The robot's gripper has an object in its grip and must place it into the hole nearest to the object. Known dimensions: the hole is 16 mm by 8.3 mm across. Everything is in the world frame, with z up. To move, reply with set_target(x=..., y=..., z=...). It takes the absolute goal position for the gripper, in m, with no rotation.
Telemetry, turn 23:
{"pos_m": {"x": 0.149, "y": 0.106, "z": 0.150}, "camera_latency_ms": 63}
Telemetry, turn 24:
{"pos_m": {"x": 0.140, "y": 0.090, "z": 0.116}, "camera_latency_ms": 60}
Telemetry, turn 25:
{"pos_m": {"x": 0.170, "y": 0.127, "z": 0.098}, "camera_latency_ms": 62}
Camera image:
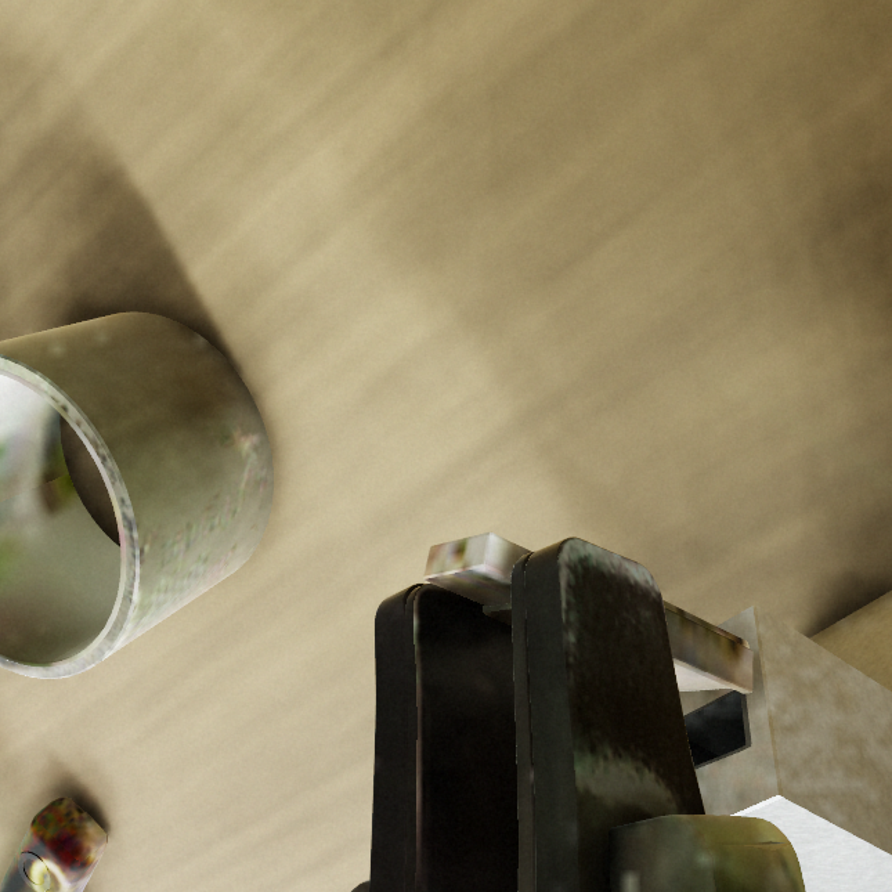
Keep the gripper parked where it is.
set_target(x=0.170, y=0.127, z=0.098)
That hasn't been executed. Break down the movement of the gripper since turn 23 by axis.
{"x": 0.021, "y": 0.021, "z": -0.052}
